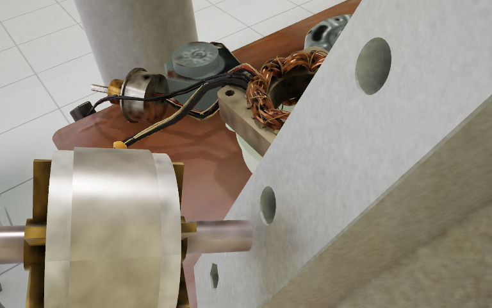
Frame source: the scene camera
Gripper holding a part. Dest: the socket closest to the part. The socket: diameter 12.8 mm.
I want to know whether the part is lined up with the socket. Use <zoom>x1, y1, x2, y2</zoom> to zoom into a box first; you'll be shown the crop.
<zoom>150, 148, 310, 308</zoom>
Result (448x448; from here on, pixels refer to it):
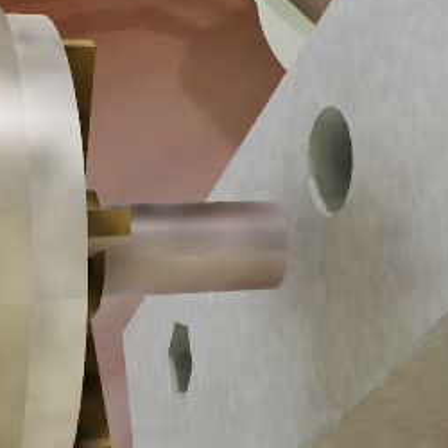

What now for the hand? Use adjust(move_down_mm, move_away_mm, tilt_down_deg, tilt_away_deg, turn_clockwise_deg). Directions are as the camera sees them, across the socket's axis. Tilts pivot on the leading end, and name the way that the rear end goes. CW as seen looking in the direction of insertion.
adjust(-9.6, 1.7, -2, 0, 0)
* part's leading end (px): (271, 244)
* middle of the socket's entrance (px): (329, 161)
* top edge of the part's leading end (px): (271, 200)
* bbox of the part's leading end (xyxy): [256, 200, 288, 289]
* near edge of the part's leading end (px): (288, 246)
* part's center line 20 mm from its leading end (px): (99, 251)
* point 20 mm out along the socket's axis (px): (167, 156)
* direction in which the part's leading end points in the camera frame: [0.93, 0.03, 0.36]
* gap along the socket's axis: 0.78 cm
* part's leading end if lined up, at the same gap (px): (267, 159)
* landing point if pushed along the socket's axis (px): (334, 244)
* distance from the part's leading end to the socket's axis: 0.98 cm
